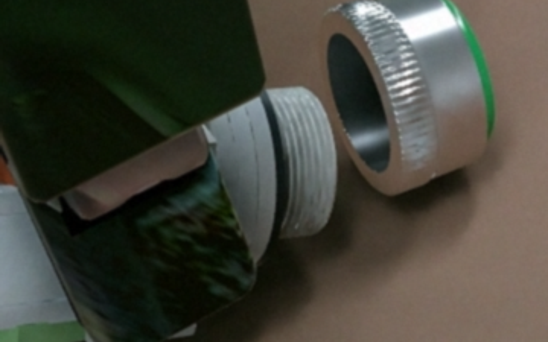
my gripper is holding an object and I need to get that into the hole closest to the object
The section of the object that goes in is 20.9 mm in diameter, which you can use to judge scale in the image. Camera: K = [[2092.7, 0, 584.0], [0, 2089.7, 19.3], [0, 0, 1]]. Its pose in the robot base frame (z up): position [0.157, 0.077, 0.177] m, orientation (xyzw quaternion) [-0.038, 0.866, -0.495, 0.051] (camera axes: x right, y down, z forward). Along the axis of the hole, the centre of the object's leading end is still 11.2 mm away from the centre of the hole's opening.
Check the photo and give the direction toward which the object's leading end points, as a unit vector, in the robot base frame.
[-0.78, -0.57, -0.26]
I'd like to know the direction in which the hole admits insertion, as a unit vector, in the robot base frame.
[-0.80, -0.60, 0.00]
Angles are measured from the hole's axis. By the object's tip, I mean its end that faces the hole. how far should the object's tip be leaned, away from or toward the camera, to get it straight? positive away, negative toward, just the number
-8°
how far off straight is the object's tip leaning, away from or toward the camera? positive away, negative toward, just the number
+8°
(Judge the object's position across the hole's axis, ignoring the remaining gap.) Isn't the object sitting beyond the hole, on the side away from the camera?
No
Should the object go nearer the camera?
No
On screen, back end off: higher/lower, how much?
Higher, 13°
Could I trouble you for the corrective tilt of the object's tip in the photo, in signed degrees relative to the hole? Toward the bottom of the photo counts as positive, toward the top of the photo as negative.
-13°
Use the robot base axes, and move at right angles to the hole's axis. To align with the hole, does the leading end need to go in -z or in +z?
+z
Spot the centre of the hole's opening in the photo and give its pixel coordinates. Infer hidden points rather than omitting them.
[358, 103]
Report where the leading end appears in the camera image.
[306, 160]
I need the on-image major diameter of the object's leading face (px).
149
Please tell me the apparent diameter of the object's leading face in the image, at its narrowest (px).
59
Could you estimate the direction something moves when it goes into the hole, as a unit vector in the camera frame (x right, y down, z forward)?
[0.86, -0.29, 0.41]
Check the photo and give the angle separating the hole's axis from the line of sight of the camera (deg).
72
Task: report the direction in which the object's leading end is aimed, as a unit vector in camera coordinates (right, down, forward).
[0.86, -0.05, 0.51]
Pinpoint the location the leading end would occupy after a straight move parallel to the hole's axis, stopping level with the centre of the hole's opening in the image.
[378, 135]
